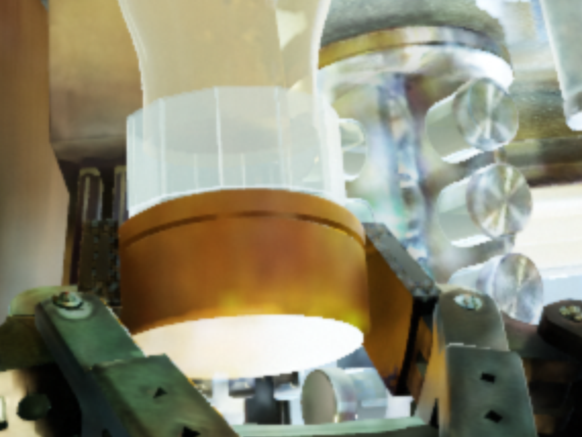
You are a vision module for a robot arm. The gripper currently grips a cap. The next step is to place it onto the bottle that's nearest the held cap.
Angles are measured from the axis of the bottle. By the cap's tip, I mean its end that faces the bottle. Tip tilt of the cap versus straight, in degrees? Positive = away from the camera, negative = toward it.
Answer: +13°
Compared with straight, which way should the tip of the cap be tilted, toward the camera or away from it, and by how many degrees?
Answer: Toward the camera, 13°
